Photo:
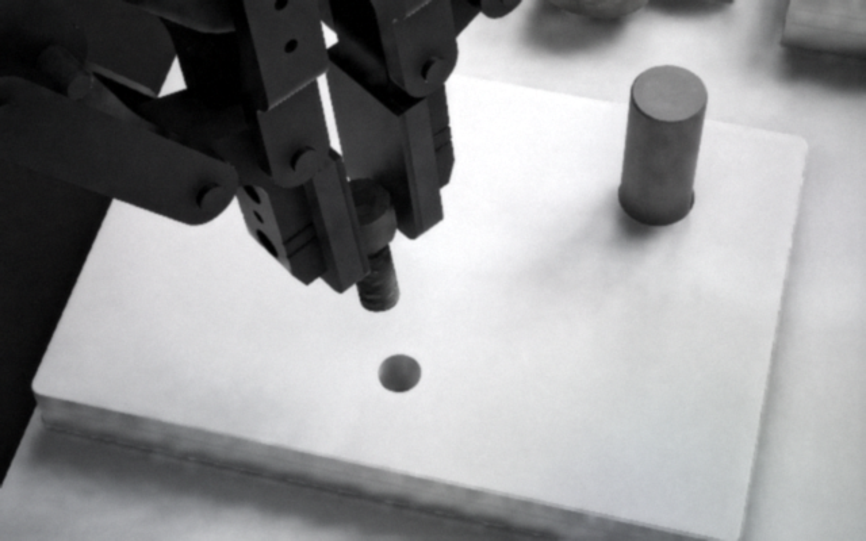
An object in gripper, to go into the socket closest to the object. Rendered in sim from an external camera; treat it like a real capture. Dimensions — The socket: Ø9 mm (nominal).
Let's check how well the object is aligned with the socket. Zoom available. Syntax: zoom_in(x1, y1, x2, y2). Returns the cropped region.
zoom_in(230, 170, 500, 440)
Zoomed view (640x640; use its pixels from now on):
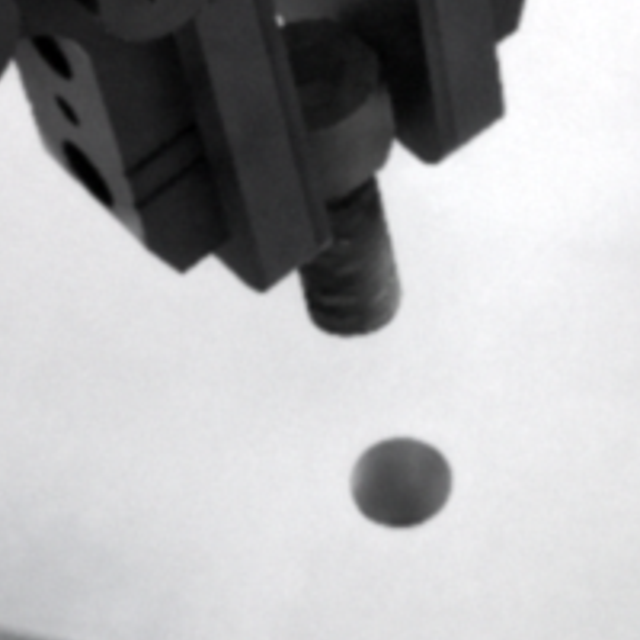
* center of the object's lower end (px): (355, 303)
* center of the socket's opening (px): (400, 482)
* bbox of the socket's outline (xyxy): [350, 438, 450, 526]
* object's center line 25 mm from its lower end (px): (307, 103)
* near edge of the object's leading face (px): (358, 341)
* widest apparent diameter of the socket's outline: 101 px
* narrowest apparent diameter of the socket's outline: 87 px
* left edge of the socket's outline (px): (349, 486)
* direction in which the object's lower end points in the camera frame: [0.13, 0.65, 0.75]
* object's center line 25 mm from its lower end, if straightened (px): (340, 131)
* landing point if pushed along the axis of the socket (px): (368, 446)
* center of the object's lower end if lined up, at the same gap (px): (388, 339)
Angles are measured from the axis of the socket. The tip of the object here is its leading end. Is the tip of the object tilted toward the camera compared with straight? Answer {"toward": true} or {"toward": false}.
{"toward": true}
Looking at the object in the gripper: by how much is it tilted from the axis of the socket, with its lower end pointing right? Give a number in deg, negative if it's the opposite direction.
5.5
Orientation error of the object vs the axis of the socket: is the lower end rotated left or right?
right
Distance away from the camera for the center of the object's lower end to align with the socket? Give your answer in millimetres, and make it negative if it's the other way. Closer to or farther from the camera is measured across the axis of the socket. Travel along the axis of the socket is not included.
-4
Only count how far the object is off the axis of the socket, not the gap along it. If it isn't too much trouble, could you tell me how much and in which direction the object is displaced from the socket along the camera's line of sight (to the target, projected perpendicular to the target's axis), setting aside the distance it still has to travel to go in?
4 mm away from the camera
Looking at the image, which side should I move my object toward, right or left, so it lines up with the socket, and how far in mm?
Right, 3 mm
